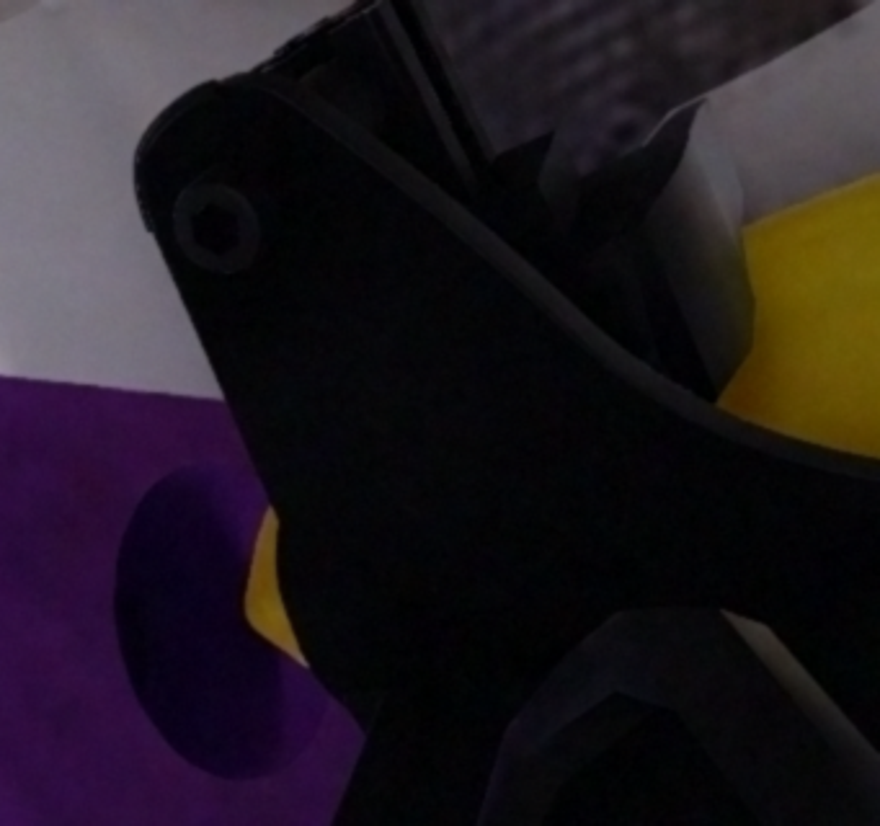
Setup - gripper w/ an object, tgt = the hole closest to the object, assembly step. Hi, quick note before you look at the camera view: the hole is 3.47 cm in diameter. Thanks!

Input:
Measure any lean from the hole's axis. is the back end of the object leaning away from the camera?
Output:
yes
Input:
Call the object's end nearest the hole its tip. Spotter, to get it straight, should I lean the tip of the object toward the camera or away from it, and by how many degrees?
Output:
Away from the camera, 21°
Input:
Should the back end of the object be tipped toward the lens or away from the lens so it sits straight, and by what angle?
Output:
Toward the lens, 21°
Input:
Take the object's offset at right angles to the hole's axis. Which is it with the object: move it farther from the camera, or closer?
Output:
Move it farther from the camera, 3.5 mm.
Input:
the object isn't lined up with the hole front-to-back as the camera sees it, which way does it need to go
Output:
back, away from the camera
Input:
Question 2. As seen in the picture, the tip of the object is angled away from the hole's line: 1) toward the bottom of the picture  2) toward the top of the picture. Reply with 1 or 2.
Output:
1
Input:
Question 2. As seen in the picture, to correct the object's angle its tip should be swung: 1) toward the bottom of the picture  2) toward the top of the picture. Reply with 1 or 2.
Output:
2
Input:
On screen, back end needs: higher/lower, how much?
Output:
Lower, 9°
